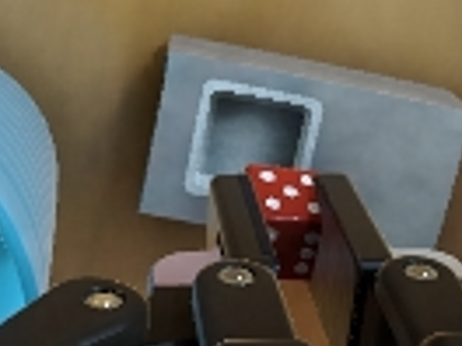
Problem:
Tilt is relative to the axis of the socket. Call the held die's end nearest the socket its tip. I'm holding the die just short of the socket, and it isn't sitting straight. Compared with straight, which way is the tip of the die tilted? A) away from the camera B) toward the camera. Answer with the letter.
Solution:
B

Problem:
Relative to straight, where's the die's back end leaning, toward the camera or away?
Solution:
It's leaning away from the camera.

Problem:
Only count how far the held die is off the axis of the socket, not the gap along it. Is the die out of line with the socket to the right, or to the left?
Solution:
right

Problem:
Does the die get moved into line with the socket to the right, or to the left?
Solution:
left

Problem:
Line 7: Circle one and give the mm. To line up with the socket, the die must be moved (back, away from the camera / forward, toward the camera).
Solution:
Forward, toward the camera, 5.4 mm

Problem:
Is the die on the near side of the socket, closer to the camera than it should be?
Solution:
No

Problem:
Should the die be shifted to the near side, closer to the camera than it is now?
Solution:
Yes

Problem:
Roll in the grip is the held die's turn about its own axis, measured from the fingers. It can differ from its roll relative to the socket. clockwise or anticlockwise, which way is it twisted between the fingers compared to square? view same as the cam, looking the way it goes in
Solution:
clockwise

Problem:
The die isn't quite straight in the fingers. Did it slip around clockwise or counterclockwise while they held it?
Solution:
It slipped around clockwise, 6.8 degrees.
